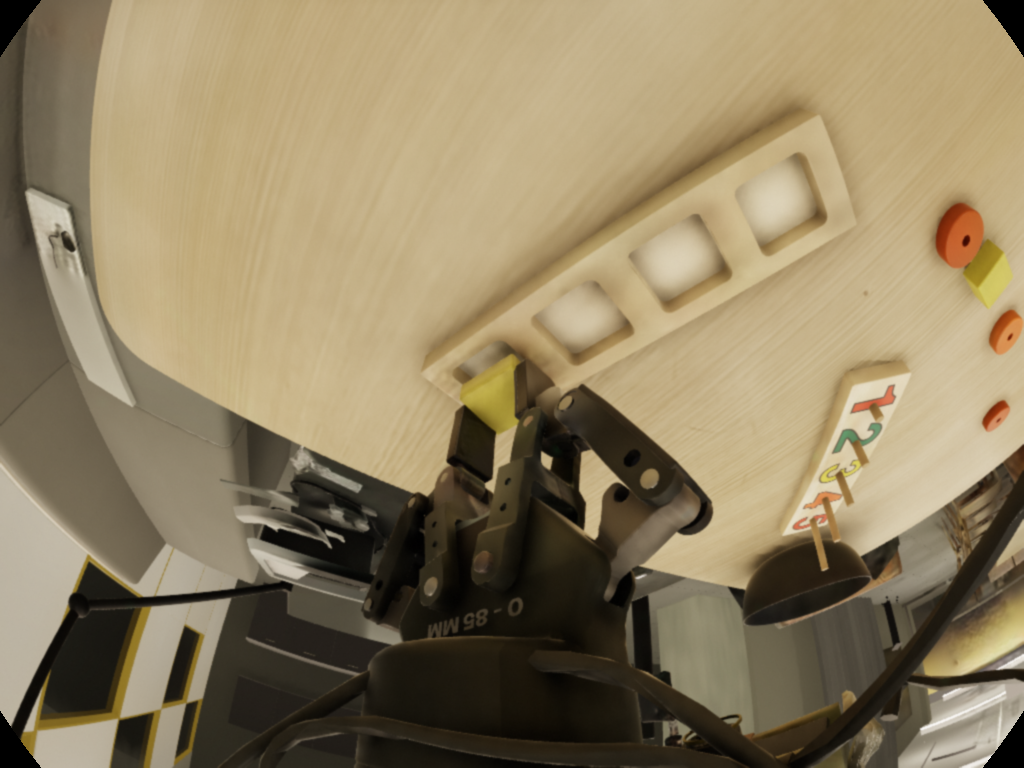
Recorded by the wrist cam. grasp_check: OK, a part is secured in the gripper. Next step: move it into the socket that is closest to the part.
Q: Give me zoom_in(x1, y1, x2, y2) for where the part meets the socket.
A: zoom_in(400, 270, 600, 470)
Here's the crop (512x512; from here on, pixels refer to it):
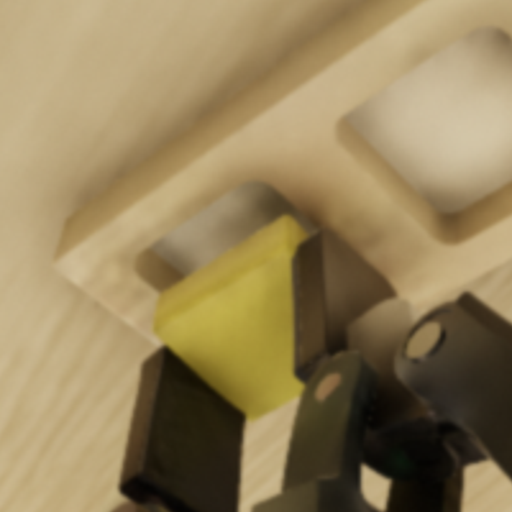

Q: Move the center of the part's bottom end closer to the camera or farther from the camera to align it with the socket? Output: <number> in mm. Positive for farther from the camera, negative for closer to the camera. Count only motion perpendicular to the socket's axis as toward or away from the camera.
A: -1.3

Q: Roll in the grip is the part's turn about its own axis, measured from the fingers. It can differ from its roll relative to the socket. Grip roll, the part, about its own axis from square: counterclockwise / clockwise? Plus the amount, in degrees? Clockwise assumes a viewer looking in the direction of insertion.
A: Clockwise, 6 degrees

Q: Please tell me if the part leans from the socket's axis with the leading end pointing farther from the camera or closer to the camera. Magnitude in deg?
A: Farther, 8 degrees

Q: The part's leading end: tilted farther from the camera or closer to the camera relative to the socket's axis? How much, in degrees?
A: Farther, 8 degrees

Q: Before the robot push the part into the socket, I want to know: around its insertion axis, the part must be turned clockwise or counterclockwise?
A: Counterclockwise

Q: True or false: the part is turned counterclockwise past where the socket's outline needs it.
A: False

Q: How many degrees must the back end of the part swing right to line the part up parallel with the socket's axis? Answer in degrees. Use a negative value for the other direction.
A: -2

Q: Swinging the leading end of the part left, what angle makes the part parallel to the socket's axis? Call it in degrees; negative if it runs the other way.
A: -2

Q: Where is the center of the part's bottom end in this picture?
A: [269, 304]

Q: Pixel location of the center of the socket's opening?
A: [253, 276]

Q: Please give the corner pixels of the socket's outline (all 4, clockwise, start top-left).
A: [123, 264], [257, 173], [384, 288], [249, 363]

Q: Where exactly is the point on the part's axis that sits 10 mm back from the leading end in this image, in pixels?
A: [267, 338]

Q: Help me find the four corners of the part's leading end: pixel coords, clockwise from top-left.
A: [155, 294], [288, 209], [382, 314], [252, 387]

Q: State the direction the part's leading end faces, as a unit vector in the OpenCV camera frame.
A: [0.02, -0.60, 0.80]

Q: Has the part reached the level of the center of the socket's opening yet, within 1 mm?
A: No

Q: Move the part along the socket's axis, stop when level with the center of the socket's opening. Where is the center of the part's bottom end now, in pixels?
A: [271, 283]

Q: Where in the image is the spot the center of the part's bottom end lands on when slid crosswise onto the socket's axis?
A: [250, 297]
